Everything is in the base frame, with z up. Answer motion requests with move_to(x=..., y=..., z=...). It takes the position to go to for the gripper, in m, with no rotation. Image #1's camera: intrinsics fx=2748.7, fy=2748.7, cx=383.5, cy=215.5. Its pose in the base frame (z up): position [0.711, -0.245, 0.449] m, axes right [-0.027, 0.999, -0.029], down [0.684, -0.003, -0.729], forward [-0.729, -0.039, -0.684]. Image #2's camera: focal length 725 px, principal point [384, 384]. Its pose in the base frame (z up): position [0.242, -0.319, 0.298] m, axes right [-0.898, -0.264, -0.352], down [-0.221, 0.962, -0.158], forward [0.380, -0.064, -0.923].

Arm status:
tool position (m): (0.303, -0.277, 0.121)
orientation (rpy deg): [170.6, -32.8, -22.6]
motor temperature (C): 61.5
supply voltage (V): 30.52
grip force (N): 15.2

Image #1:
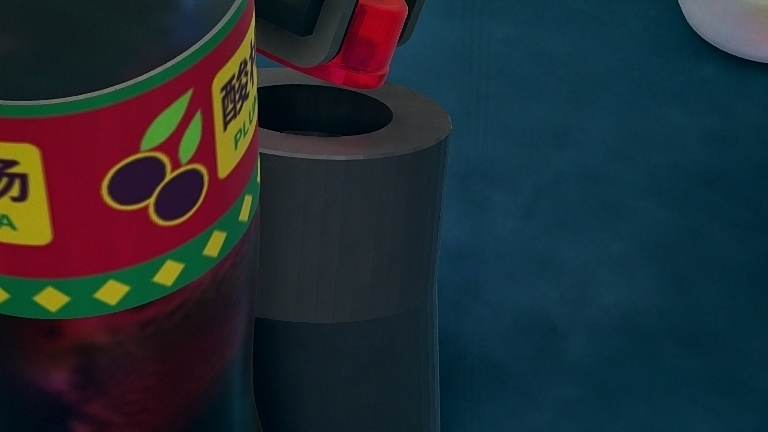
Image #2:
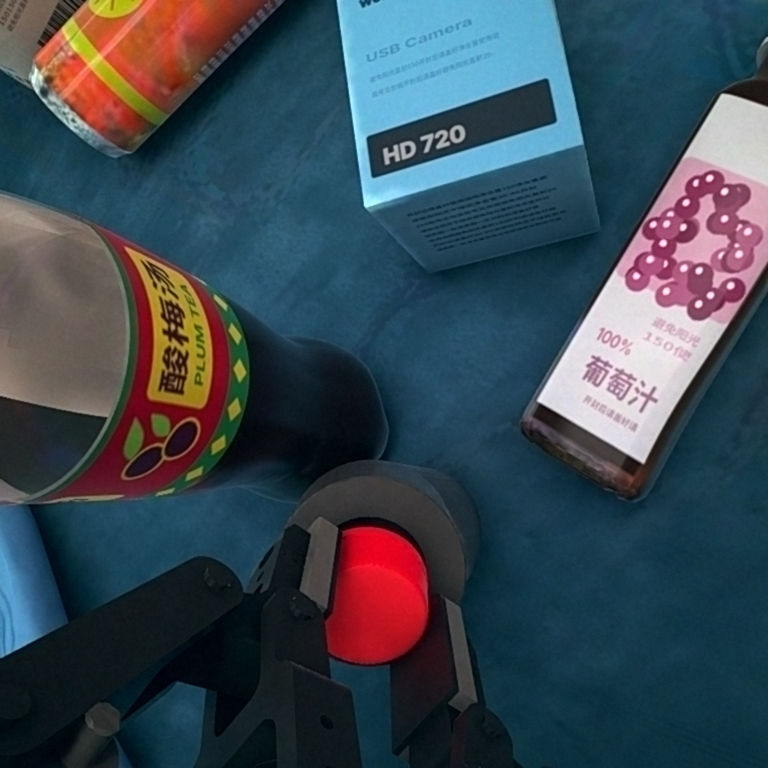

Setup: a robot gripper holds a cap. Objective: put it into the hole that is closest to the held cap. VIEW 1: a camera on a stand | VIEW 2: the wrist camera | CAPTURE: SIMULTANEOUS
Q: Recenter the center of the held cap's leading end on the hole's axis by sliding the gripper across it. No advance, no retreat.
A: move_to(x=0.302, y=-0.275, z=0.121)
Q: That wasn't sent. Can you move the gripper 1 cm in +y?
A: move_to(x=0.303, y=-0.267, z=0.121)
